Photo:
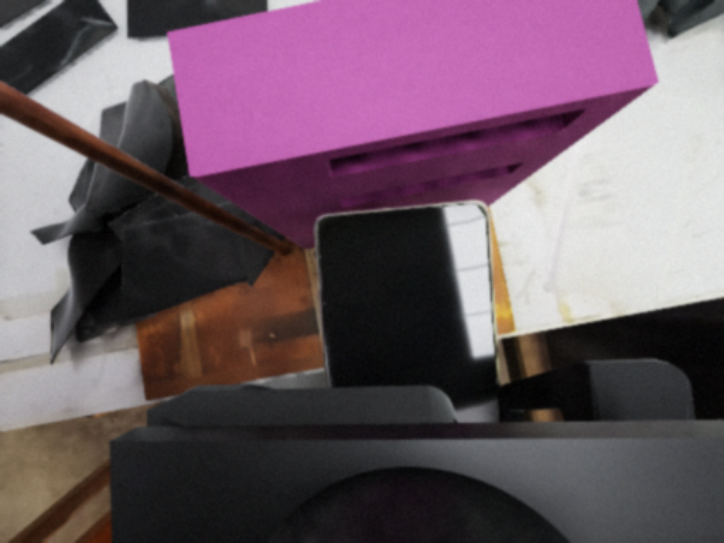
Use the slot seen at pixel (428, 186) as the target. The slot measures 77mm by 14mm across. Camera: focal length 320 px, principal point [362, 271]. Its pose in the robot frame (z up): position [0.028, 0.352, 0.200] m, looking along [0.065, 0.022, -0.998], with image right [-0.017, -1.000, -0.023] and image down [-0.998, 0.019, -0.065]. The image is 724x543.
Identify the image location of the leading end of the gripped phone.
[396, 207]
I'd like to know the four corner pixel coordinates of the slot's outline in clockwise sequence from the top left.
[338, 198], [525, 161], [510, 174], [341, 207]
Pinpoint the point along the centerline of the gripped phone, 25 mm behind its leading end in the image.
[401, 264]
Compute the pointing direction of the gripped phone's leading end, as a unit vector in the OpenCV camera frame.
[-0.08, -1.00, -0.03]
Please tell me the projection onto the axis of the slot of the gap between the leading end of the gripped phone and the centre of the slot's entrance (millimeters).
6
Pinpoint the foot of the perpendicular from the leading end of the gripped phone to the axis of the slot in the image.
[430, 198]
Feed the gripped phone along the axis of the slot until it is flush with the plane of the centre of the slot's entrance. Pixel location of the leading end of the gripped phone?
[394, 195]
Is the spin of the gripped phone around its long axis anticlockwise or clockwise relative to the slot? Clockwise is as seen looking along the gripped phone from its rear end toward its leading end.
anticlockwise
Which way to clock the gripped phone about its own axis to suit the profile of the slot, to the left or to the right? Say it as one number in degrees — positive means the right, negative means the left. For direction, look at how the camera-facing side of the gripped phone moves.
7
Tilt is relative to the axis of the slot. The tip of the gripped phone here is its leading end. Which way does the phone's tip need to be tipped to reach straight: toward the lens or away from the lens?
Away from the lens, by 5°.
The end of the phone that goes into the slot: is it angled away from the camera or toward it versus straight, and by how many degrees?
Toward the camera, 5°
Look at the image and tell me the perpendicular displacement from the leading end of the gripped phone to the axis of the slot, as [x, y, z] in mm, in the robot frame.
[2.5, -14.1, 4.7]
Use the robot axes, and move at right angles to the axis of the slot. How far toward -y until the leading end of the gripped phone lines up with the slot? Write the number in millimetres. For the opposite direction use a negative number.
14
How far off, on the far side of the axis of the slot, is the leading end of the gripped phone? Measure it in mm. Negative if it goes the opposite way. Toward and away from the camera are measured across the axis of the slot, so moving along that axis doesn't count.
2
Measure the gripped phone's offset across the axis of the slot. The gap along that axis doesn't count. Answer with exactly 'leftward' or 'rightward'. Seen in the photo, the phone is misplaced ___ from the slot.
leftward
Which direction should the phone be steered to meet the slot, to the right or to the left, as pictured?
It should be steered to the right.
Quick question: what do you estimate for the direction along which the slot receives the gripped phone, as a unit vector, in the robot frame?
[0.99, 0.17, 0.00]
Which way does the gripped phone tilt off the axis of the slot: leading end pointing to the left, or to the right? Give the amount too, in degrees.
7° right
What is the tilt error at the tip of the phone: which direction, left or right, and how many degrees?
Right, 7°
